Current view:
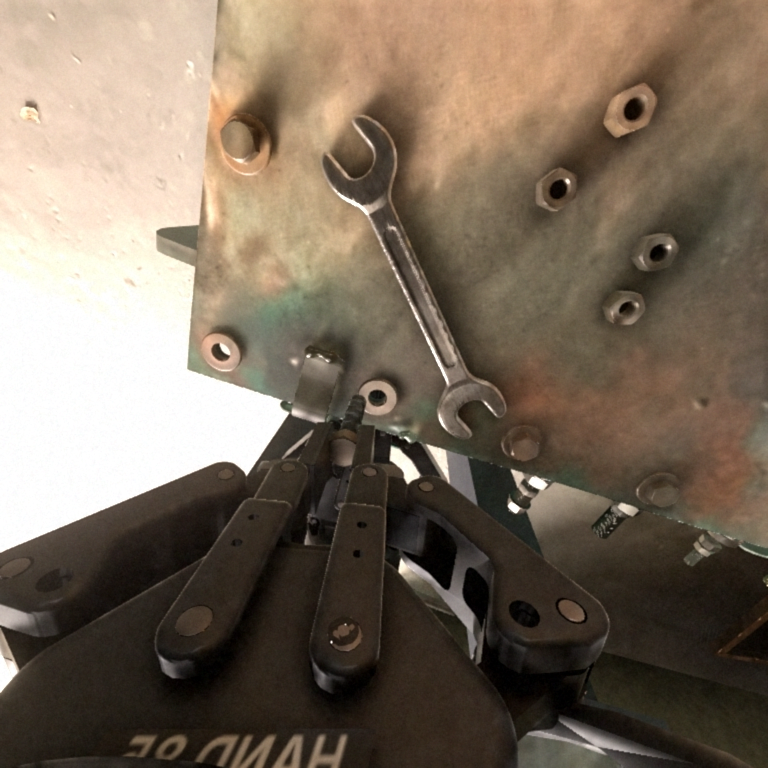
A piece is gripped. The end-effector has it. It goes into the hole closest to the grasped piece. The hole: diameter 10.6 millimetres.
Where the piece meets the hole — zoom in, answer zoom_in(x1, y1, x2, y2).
zoom_in(300, 350, 400, 450)
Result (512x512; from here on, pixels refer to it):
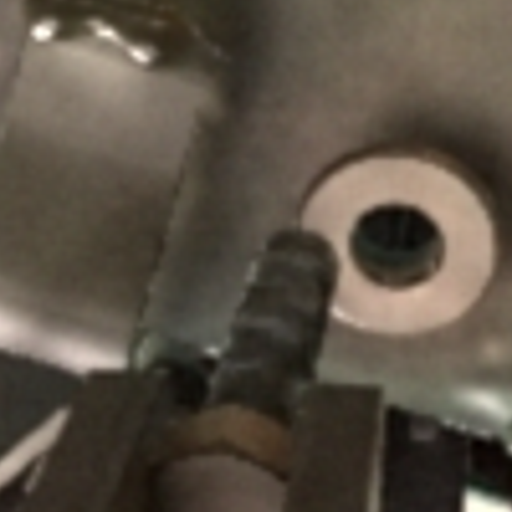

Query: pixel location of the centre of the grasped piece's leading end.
[299, 262]

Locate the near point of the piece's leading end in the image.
[309, 225]

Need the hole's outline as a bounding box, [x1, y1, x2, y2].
[347, 202, 445, 290]

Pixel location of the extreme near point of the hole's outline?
[409, 203]

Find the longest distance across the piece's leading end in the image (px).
86

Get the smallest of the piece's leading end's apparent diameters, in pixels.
74

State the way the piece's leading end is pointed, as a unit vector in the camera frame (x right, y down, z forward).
[0.08, -0.43, 0.90]

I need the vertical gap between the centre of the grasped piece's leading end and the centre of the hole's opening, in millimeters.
13.2

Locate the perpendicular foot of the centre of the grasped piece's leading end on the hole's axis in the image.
[383, 301]

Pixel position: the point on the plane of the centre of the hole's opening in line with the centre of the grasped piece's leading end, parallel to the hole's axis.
[317, 208]

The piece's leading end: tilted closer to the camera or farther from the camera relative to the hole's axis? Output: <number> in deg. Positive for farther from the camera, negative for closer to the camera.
-1

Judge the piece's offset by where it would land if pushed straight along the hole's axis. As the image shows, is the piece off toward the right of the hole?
No

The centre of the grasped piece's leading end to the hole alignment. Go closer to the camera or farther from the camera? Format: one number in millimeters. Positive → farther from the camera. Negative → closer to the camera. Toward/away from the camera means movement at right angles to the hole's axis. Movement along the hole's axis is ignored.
1.8

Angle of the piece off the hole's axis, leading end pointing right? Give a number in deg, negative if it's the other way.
-1
